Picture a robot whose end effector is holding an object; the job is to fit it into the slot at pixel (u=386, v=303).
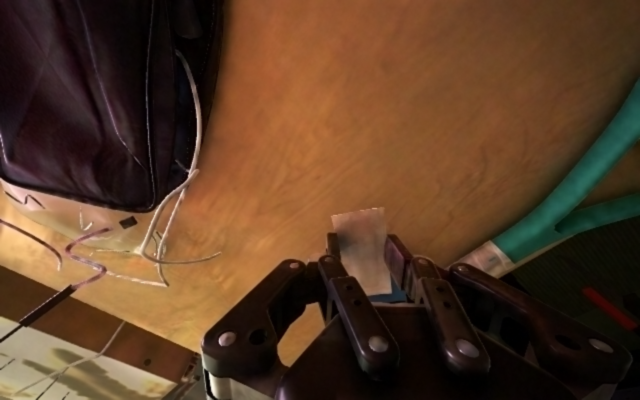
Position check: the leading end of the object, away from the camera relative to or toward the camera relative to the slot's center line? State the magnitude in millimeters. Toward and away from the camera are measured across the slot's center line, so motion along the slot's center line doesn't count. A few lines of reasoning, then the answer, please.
Leading end at (371, 295), slot at (386, 303)
Gap along the axis ≈ 14.2 mm
Pushed straight in, it lands at (374, 305)
Its miss has a component of 0.3 px away from the camera
Scale that way ≈ 0.97 px/mm
Offset = 0.3 / 0.97 = 0.3 mm
Answer: Away, 0.3 mm
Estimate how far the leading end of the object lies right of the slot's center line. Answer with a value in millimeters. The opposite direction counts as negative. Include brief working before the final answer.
Leading end at (371, 295), slot at (386, 303)
Gap along the axis ≈ 14.2 mm
Pushed straight in, it lands at (374, 305)
Its miss has a component of 12.4 px left
Scale that way ≈ 1.1 px/mm
Offset = 12.4 / 1.1 = 11.3 mm
Answer: -11.3
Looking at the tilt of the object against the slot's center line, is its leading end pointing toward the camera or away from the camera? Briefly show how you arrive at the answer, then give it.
Leading end at (371, 295)
50 mm back along its center line: (365, 257)
If it were straight, that would be at (360, 253)
The difference has a component of 4.7 px toward the camera
At about 0.87 px/mm, that's 4.7 / 0.87 = 5.4 mm
Its back end leans asin(5.4 / 50) = 6° that way, so its leading end points away from the camera
Answer: Away
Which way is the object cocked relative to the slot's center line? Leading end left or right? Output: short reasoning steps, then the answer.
Leading end at (371, 295)
50 mm back along its center line: (365, 257)
If it were straight, that would be at (360, 253)
The difference has a component of 3.5 px right
At about 1.27 px/mm, that's 3.5 / 1.27 = 2.8 mm
Its back end leans asin(2.8 / 50) = 3° that way, so its leading end points left
Answer: Left
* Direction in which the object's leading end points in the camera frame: [0.22, 0.82, 0.53]
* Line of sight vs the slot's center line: 37 deg
